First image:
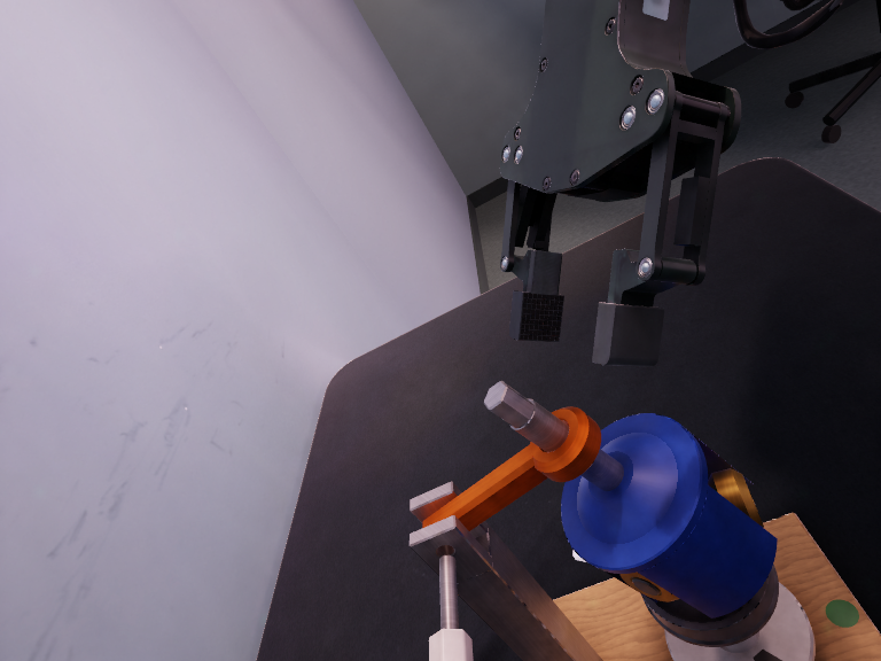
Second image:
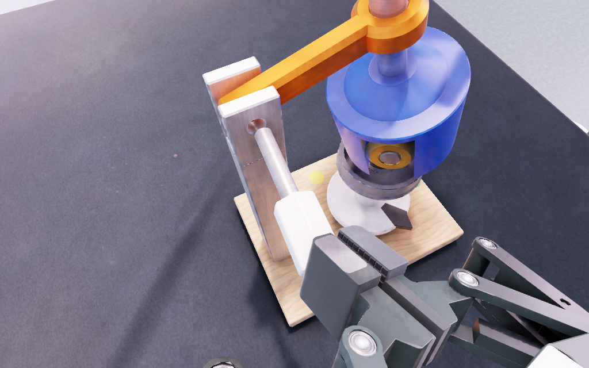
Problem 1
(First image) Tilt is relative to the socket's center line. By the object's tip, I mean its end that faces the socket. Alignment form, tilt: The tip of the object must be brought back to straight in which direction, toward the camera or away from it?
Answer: The tip must be brought back 5° away from the camera.
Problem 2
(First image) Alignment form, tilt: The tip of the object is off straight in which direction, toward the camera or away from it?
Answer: The tip is off straight by 5° toward the camera.
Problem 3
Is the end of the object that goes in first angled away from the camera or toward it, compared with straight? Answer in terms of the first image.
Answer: toward
